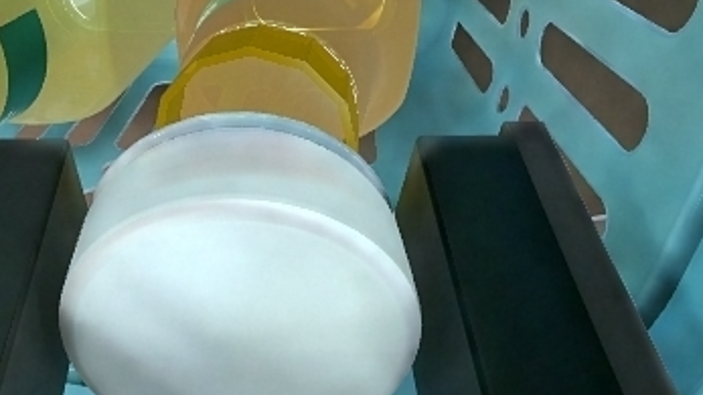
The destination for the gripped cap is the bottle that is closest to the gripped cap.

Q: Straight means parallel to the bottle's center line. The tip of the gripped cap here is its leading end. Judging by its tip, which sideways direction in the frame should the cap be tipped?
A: Right

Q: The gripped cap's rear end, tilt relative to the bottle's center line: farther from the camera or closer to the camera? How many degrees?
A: Farther, 1°

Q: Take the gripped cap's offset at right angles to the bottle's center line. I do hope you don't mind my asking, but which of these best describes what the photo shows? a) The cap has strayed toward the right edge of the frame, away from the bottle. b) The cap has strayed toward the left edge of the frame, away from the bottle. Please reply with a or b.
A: a

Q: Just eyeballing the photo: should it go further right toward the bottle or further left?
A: It should go further left.

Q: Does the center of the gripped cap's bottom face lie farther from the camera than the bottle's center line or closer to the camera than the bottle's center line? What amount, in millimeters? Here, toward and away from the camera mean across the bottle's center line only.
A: Farther, 0.9 mm

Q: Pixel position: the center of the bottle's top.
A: (250, 149)

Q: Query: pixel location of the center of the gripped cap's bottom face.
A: (237, 248)

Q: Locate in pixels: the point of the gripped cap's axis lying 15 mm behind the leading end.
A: (236, 336)

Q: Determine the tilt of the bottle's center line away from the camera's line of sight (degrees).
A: 28°

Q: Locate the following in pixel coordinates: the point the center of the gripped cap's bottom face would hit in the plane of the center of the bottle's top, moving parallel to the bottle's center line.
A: (265, 159)

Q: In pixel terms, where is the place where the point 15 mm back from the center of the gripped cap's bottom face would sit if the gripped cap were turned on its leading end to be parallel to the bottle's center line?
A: (212, 328)
